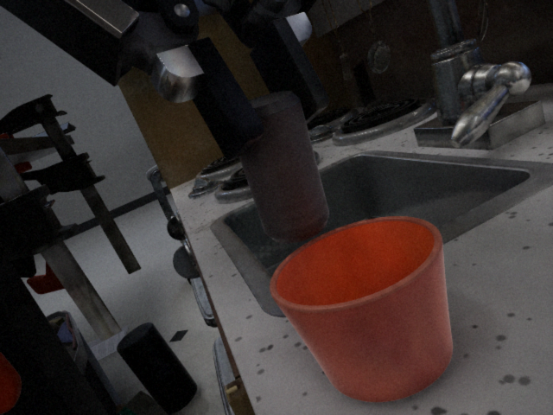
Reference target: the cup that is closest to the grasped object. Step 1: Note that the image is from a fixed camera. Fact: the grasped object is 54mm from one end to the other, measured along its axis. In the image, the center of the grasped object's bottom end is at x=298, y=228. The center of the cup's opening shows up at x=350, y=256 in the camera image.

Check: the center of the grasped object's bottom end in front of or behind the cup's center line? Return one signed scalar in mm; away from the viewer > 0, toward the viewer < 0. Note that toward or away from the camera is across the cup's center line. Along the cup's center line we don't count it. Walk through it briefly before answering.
Lower end at x=298, y=228, cup at x=350, y=256
Gap along the axis ≈ 3.1 mm
Pushed straight in, it lands at x=301, y=234
Its miss has a component of 36.7 px away from the viewer
Scale that way ≈ 1.02 px/mm
Offset = 36.7 / 1.02 = 36.0 mm
Answer: 36.0
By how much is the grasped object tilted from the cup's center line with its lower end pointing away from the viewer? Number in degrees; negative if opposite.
7
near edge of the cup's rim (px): x=370, y=293
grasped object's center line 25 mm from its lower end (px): x=282, y=173
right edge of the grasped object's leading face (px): x=327, y=219
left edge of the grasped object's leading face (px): x=269, y=236
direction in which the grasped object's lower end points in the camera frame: [0.28, 0.88, 0.38]
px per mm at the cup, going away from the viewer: 1.3
